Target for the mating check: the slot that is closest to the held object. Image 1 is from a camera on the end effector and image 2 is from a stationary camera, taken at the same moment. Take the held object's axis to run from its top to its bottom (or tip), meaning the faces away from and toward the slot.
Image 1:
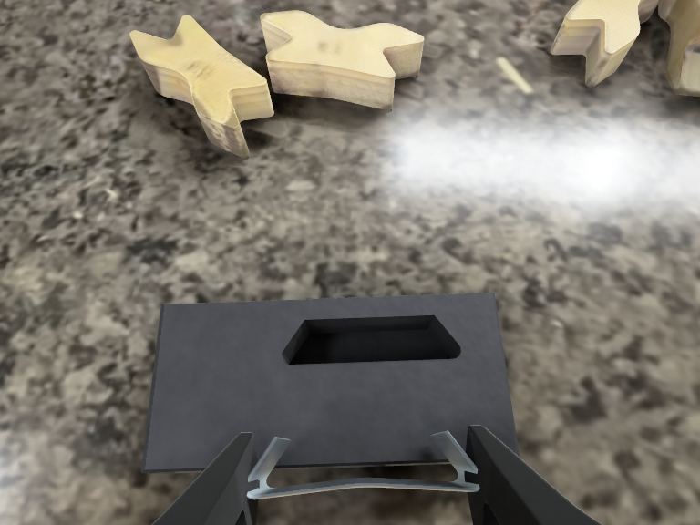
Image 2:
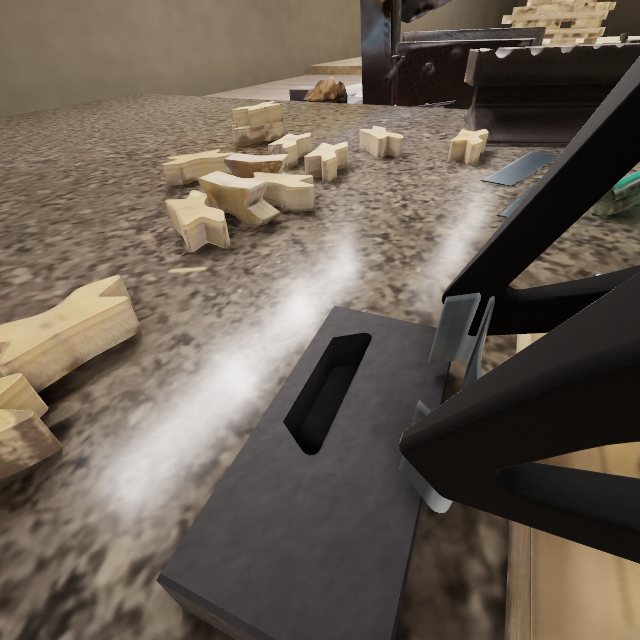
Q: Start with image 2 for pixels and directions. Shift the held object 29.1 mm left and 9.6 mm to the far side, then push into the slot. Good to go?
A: Not yet. Tilt the held object's top 3° left, pivoting on its bottom. Then make that move, and guide it straight in.
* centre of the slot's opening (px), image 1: (370, 339)
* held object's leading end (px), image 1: (361, 461)
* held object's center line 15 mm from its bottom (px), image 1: (362, 463)
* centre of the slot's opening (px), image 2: (329, 380)
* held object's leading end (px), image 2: (437, 416)
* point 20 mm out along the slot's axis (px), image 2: (328, 326)
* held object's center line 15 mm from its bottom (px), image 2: (452, 375)
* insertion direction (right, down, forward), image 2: [0.04, 0.78, 0.62]
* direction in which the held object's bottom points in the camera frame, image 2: [-0.01, 0.77, 0.64]
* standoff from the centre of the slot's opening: 2.7 mm
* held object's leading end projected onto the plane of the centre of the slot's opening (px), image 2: (436, 423)
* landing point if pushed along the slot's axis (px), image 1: (361, 462)
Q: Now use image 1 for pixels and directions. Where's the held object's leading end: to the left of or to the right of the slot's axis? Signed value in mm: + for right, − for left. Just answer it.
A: -2.7
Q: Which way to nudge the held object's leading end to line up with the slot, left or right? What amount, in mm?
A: 2.7 mm right
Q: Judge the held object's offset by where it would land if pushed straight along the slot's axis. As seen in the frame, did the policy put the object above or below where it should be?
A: Below
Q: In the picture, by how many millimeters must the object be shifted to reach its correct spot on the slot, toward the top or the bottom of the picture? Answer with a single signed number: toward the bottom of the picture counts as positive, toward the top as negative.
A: -30.5 mm
